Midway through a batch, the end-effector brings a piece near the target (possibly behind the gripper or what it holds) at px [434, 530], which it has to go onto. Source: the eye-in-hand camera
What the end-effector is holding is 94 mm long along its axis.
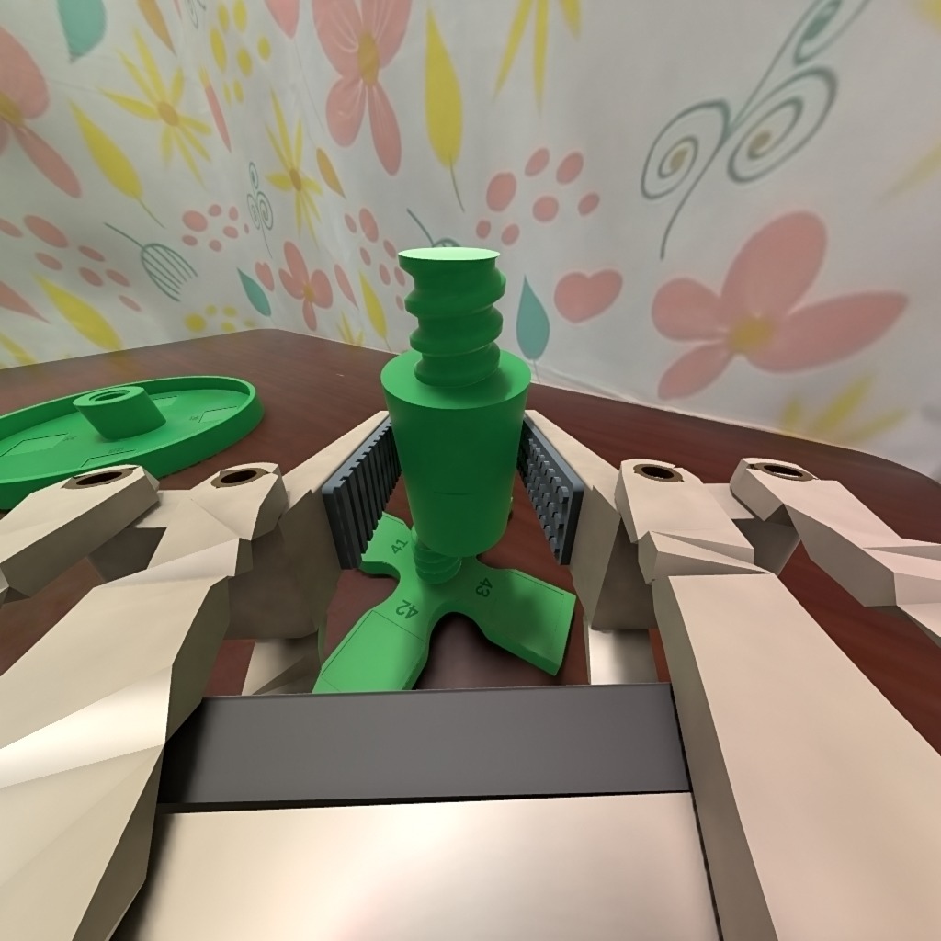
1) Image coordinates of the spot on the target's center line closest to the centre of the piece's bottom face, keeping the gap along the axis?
(433, 519)
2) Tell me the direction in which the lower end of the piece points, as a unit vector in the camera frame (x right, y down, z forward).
[-0.01, 0.72, 0.69]
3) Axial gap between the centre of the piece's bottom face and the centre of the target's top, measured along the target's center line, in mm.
7.1 mm
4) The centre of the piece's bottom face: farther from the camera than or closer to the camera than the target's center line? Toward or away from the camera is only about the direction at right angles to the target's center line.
Farther
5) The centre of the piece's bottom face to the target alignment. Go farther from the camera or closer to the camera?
Closer
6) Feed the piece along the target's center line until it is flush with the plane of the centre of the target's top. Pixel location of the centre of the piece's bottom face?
(460, 525)
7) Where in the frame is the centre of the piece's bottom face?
(460, 514)
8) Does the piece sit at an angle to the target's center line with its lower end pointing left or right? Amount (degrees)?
Right, 1°
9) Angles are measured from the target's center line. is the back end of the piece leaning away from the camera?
no
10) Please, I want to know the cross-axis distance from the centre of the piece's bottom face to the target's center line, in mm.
12.4 mm
